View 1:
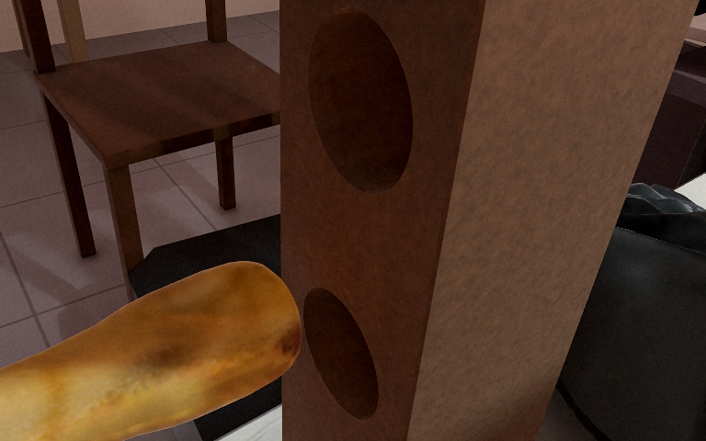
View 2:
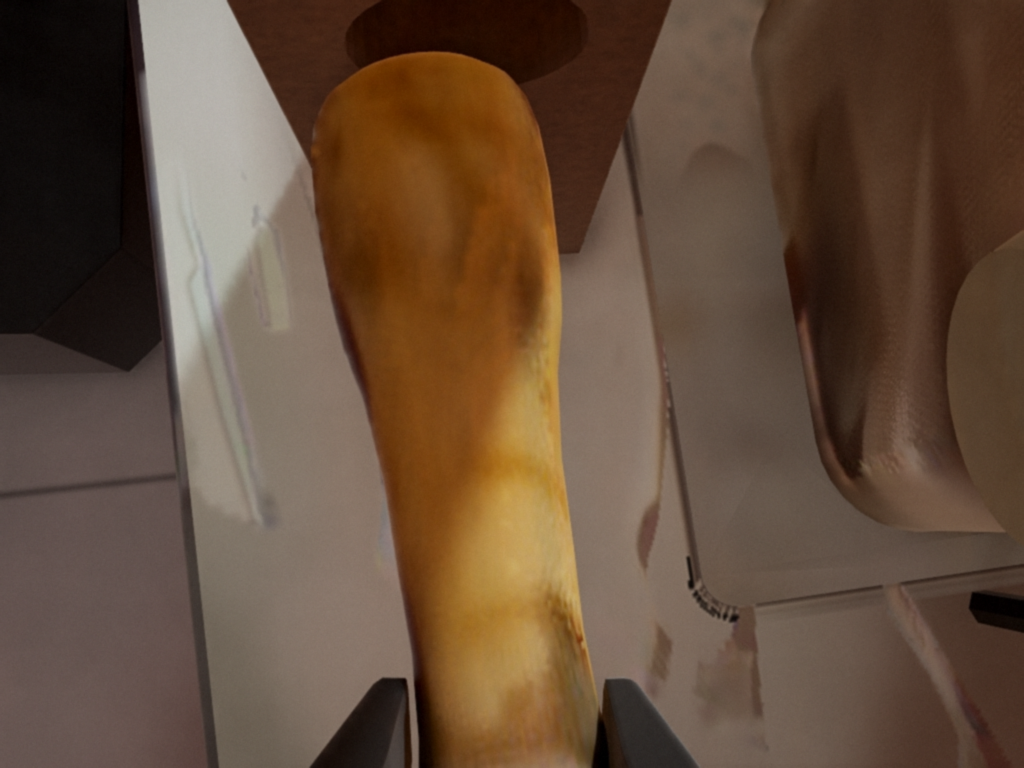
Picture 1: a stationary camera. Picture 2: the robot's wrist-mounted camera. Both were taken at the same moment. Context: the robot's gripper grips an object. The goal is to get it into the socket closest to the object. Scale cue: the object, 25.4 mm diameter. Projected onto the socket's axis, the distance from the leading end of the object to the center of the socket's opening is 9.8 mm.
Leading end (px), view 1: [285, 306]
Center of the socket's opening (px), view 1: [337, 353]
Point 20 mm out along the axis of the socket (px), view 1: [255, 390]
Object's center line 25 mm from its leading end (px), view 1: [170, 356]
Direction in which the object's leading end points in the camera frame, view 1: [0.79, -0.29, 0.55]
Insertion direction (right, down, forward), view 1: [0.83, -0.27, 0.48]
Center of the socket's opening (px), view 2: [468, 42]
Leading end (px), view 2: [416, 75]
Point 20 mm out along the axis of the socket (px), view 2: [478, 198]
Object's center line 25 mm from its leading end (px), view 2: [447, 294]
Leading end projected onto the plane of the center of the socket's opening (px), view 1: [325, 290]

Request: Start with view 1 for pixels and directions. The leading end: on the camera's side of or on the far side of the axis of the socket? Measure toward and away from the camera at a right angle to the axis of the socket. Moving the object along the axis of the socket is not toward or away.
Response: Camera's side

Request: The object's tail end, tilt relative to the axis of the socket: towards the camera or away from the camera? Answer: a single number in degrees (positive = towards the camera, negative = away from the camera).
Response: 3.9

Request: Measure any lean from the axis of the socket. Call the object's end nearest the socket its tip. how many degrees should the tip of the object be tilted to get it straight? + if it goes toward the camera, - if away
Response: +3.9°

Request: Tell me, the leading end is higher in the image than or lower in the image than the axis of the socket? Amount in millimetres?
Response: 13.4 mm higher

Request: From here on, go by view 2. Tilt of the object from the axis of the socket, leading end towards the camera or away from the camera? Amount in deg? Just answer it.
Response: 1.5° away
